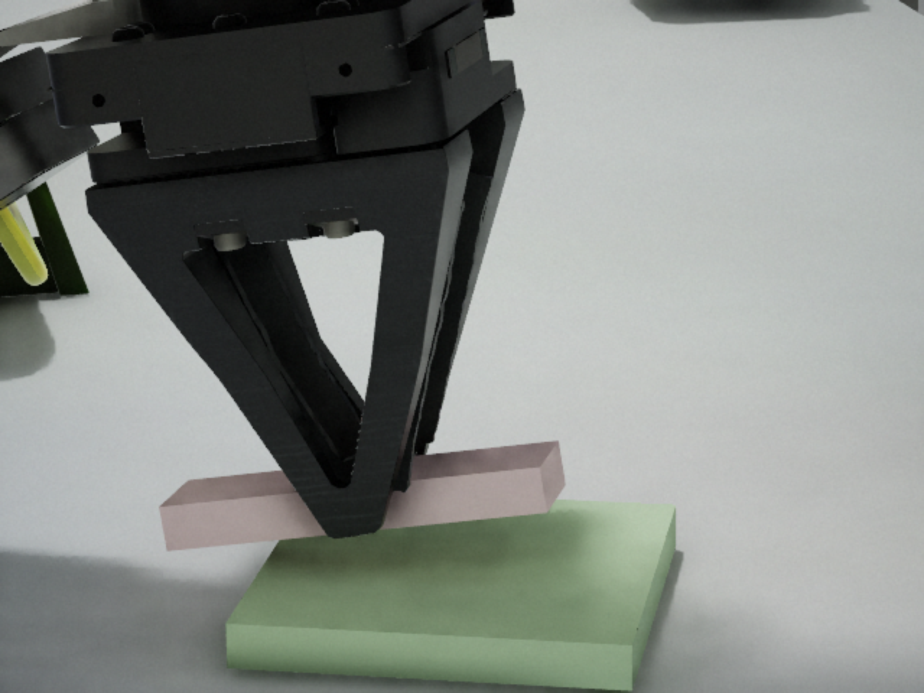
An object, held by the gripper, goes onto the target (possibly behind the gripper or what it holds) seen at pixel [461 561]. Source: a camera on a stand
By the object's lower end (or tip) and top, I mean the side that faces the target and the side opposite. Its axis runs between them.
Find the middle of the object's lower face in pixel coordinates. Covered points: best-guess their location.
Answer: x=366, y=518
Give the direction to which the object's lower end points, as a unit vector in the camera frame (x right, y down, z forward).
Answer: [0.16, 0.97, 0.20]
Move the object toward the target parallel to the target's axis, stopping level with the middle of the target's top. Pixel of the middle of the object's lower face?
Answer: x=367, y=563
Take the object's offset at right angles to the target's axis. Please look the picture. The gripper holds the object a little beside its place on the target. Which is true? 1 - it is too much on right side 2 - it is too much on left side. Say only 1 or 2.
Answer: 2
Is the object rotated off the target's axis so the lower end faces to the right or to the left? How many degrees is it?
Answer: right, 8°
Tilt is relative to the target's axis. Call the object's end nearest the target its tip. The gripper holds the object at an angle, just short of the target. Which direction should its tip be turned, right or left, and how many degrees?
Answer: Left, 8 degrees
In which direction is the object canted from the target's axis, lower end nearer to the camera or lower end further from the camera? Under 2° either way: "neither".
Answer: nearer
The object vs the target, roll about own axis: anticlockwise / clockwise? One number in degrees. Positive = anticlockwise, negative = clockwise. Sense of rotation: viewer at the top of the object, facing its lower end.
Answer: -2
